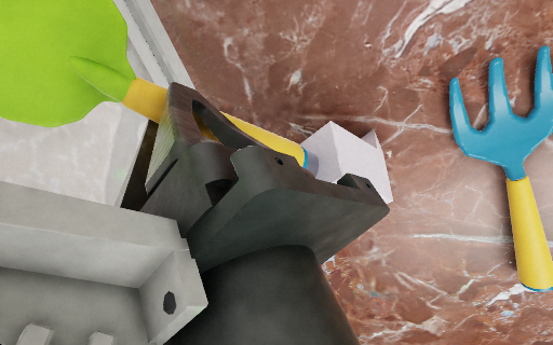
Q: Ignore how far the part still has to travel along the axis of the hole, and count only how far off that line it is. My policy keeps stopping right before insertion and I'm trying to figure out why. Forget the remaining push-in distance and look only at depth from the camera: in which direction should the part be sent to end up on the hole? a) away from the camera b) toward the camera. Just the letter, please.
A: a

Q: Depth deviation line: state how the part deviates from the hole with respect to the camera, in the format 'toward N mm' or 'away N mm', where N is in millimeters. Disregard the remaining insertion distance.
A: toward 4 mm

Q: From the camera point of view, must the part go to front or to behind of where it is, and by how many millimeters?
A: To behind, 4 mm
